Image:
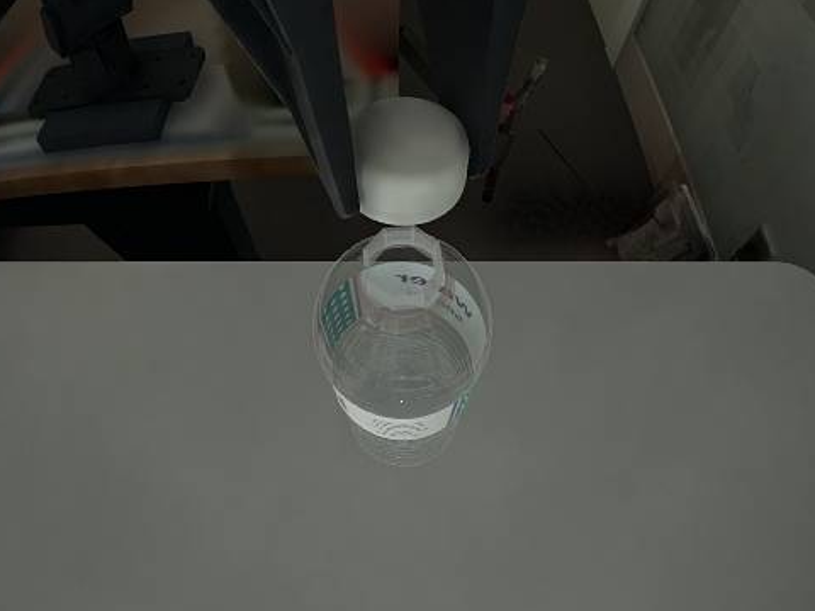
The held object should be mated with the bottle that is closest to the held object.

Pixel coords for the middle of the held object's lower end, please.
[403, 174]

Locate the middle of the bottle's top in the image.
[402, 259]

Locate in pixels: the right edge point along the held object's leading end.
[465, 177]

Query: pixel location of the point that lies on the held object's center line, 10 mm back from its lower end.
[405, 144]

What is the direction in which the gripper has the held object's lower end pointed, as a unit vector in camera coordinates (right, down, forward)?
[-0.22, 0.51, 0.83]

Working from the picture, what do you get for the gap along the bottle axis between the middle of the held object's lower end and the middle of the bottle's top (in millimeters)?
33.1

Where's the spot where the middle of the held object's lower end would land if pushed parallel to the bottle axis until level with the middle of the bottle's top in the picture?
[401, 248]

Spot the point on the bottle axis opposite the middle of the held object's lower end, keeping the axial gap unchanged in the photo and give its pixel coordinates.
[404, 186]

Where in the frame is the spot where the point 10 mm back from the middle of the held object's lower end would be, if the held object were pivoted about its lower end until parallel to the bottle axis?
[404, 144]

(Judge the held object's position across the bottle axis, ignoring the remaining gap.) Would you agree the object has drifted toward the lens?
No

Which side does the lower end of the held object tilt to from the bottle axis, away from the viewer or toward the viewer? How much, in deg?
2° toward
